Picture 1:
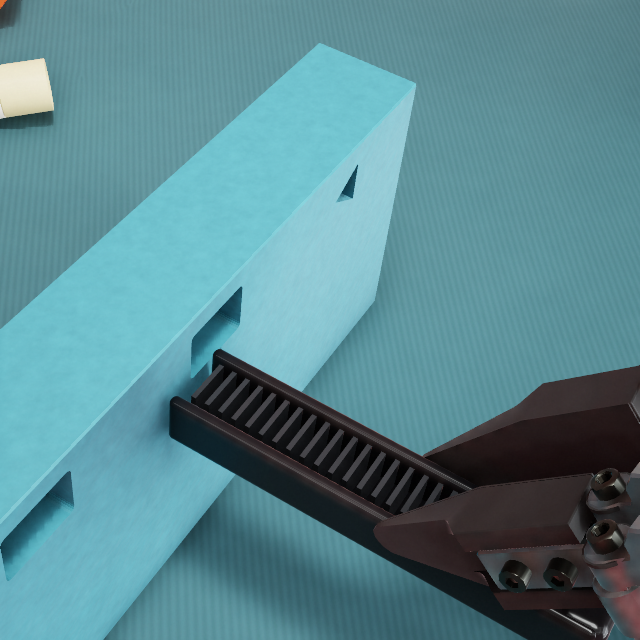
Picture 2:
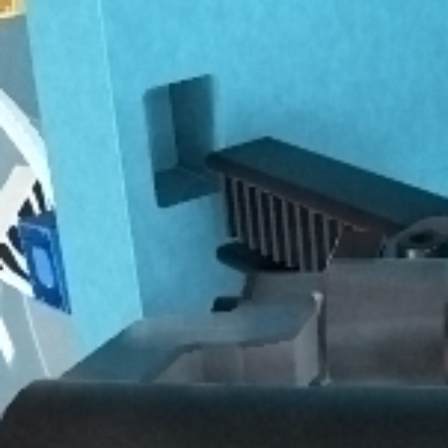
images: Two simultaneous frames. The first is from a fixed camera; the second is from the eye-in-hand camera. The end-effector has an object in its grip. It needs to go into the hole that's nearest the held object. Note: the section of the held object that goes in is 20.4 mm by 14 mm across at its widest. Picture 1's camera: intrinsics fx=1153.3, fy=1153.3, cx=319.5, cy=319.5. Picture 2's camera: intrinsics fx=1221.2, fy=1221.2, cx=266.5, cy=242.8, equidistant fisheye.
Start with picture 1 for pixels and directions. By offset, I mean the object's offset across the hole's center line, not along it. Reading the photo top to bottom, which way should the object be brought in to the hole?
Toward the top
